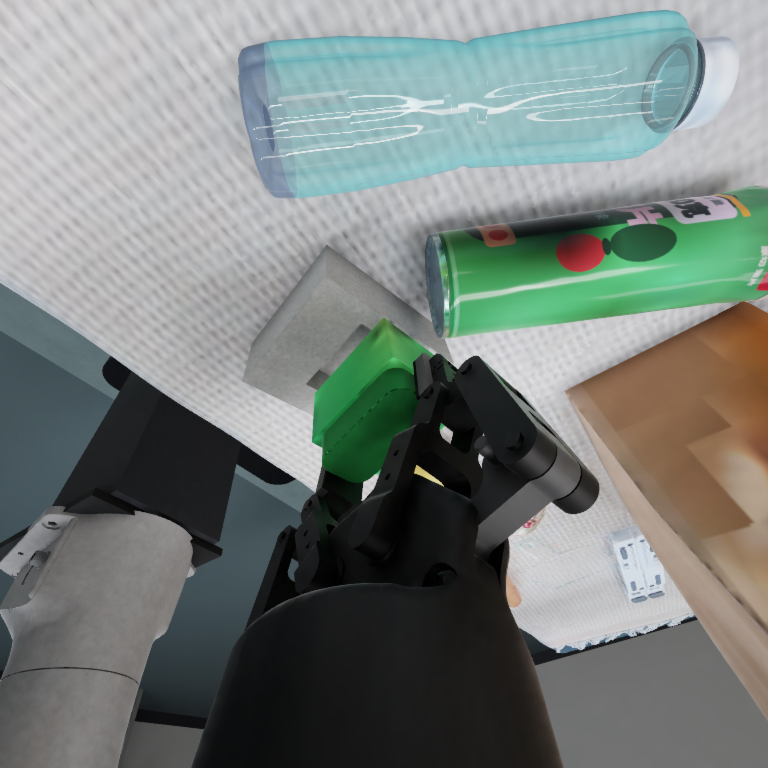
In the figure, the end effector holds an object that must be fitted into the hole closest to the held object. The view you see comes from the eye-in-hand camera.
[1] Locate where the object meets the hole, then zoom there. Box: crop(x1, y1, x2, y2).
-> crop(110, 110, 510, 510)
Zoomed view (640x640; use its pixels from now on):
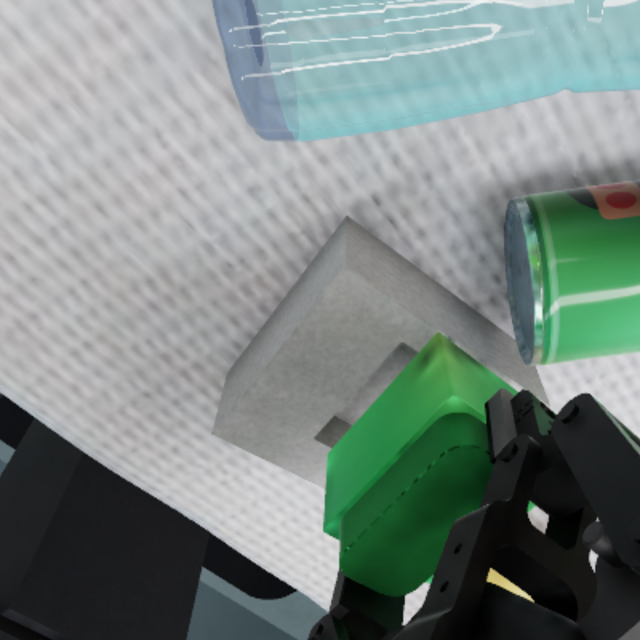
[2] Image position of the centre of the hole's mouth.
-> (413, 426)
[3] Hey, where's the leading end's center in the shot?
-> (446, 441)
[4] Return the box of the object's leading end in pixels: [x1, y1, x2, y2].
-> [325, 331, 564, 529]
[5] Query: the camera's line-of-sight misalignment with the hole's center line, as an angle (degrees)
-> 40°
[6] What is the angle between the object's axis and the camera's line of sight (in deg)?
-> 36°
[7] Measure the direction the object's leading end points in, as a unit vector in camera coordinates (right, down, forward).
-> [-0.11, -0.57, 0.82]
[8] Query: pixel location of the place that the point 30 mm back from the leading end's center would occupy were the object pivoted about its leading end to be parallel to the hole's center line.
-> (456, 500)
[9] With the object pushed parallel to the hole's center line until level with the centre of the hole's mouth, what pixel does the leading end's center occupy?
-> (434, 370)
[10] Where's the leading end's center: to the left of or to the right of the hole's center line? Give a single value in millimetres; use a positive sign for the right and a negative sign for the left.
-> +12.4
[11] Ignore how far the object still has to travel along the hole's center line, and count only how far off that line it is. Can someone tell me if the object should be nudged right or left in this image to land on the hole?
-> It should be nudged left.
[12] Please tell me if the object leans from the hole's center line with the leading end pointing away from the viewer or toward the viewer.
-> away
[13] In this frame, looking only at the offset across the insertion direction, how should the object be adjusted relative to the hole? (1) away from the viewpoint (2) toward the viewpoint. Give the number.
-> 1
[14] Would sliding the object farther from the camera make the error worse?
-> No
